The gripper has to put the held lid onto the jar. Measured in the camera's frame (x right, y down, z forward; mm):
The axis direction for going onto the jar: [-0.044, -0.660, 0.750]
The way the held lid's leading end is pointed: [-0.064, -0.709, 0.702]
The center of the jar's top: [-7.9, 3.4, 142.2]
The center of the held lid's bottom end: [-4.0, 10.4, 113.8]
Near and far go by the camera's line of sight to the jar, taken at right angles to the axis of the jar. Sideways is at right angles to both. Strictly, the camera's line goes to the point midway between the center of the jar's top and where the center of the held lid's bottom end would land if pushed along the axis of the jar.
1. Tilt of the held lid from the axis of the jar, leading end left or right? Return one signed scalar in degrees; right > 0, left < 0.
-1

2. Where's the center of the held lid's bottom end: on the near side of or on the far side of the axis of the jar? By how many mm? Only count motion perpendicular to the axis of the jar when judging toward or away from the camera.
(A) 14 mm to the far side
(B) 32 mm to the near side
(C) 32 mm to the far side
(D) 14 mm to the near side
D

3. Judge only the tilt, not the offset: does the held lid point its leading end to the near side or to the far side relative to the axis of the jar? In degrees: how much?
Near side, 4 degrees

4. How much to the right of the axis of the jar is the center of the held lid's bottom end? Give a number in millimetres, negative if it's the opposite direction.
2
